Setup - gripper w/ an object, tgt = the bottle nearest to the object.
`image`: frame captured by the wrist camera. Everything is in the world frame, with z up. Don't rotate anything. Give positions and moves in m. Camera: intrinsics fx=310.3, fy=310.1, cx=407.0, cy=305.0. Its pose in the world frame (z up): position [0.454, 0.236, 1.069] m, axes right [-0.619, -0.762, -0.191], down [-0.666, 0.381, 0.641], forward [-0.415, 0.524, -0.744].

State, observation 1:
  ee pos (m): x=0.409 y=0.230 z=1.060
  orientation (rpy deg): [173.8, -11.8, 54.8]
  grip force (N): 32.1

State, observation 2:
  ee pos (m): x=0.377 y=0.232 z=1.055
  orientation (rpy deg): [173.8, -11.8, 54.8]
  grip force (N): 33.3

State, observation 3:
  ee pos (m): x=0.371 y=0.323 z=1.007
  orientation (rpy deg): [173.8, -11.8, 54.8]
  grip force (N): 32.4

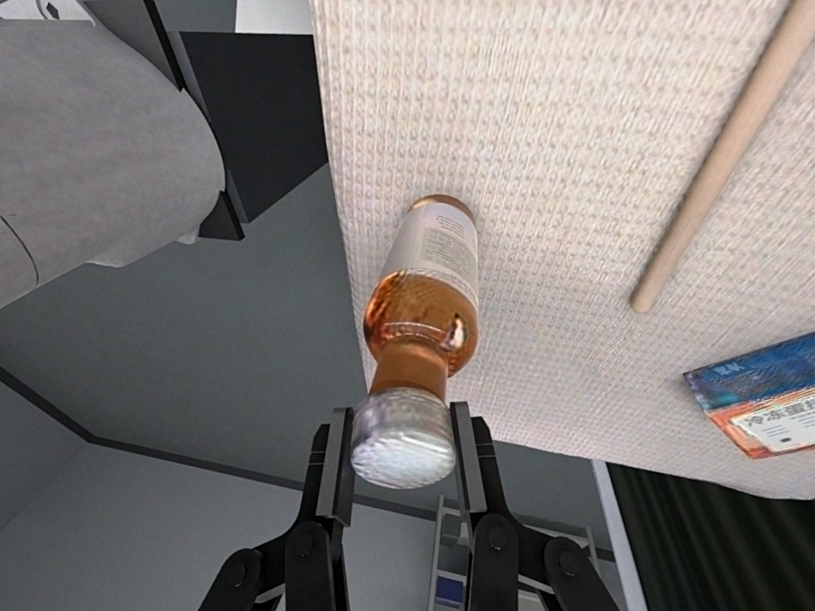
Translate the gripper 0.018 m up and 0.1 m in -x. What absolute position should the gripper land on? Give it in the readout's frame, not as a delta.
x=0.271 y=0.323 z=1.025

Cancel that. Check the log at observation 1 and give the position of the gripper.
x=0.409 y=0.230 z=1.060

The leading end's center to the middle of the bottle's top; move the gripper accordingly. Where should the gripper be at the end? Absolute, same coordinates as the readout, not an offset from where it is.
x=0.371 y=0.323 z=0.999
